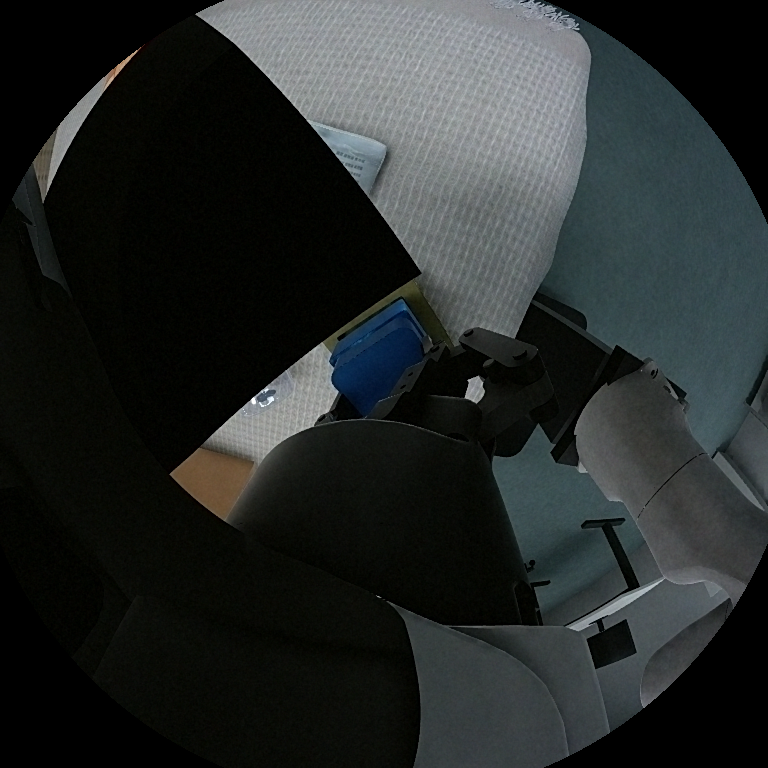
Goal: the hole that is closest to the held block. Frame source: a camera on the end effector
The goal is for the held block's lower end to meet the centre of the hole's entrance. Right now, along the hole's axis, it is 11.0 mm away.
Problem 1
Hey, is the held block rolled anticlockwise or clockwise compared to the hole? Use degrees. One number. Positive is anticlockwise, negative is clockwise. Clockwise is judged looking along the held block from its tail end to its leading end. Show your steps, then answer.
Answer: Across its leading end, its midline runs from x=359, y=373 to x=424, y=331
Matched to the hole, that would run from x=358, y=372 to x=425, y=331
So it's rolled about 1° anticlockwise
Final answer: 1
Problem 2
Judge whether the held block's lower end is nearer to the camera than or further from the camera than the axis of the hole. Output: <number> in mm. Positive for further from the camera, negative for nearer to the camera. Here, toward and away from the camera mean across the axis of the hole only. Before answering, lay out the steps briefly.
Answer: Leading end at x=391, y=352, hole at x=390, y=348
Gap along the axis ≈ 11.0 mm
Pushed straight in, it lands at x=391, y=347
Its miss has a component of 0.5 px nearer to the camera
Scale that way ≈ 1.09 px/mm
Offset = 0.5 / 1.09 = 0.5 mm
Final answer: -0.5
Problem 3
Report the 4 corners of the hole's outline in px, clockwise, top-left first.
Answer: x=336, y=337, x=401, y=295, x=442, y=358, x=379, y=393
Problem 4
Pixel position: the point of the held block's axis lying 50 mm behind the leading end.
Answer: x=392, y=381
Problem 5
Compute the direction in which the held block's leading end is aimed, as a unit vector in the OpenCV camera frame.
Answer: [0.00, -0.47, 0.88]
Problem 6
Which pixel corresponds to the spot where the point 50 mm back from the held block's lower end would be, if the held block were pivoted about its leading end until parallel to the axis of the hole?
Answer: x=390, y=382
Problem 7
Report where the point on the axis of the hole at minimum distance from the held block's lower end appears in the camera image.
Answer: x=389, y=353
